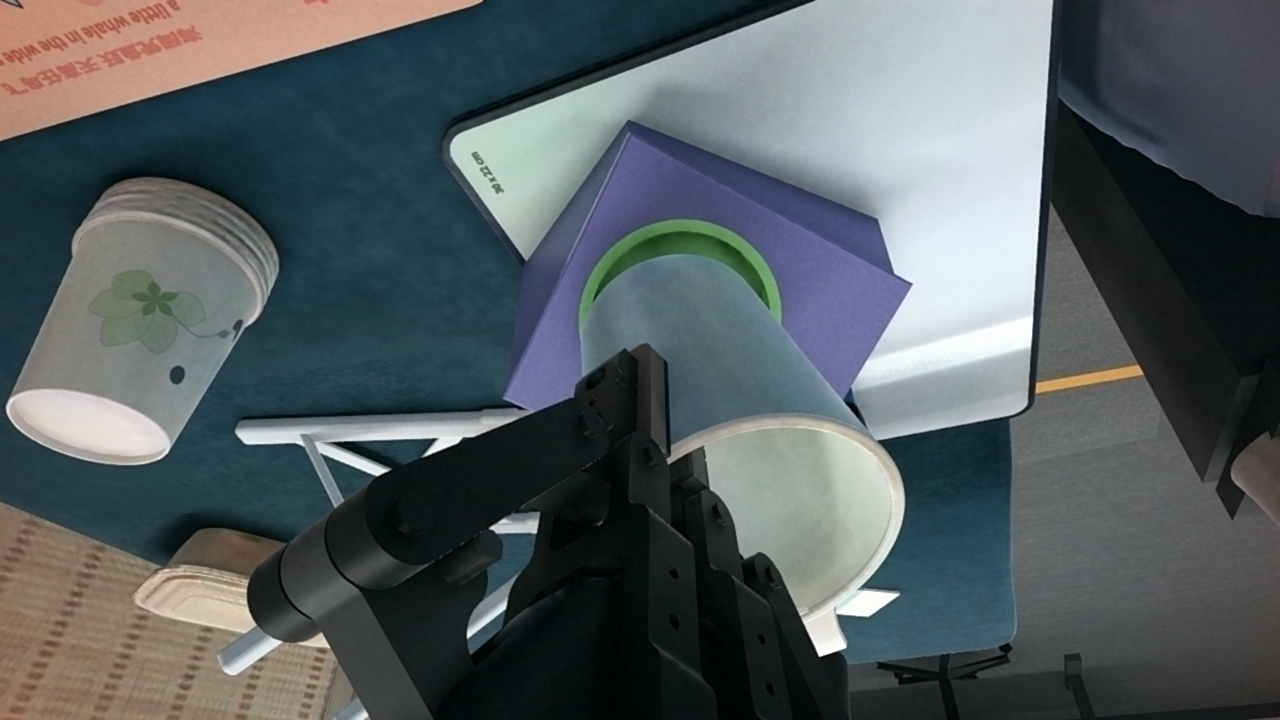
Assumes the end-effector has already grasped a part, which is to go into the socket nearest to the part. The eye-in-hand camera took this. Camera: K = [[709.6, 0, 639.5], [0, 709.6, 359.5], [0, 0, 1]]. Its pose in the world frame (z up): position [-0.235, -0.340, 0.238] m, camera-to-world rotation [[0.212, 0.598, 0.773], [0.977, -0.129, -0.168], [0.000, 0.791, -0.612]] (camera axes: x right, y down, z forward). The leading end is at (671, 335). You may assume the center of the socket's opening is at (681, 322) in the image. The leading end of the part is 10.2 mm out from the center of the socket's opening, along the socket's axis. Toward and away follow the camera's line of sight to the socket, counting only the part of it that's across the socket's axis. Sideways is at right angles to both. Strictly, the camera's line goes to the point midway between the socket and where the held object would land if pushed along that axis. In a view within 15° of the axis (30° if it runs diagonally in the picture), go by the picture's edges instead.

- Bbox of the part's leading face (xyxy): [581, 253, 758, 407]
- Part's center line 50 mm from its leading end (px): (704, 420)
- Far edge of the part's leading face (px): (703, 397)
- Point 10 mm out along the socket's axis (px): (684, 329)
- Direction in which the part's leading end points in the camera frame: [-0.16, -0.54, 0.82]
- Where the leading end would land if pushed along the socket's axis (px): (668, 328)

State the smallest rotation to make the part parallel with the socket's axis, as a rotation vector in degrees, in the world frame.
[0, -17, 4]

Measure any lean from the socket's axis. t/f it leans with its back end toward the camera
false

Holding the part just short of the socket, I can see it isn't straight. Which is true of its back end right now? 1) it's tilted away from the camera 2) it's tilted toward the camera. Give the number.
1

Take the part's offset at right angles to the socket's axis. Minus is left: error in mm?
-5 mm

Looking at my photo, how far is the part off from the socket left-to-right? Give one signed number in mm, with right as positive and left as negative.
-5 mm

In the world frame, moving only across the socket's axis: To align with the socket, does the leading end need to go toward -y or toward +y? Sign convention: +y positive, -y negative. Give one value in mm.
5

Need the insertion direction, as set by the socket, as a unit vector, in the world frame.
[0.55, -0.19, -0.81]

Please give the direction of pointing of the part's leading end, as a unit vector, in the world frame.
[0.28, -0.23, -0.93]
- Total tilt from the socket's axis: 18°
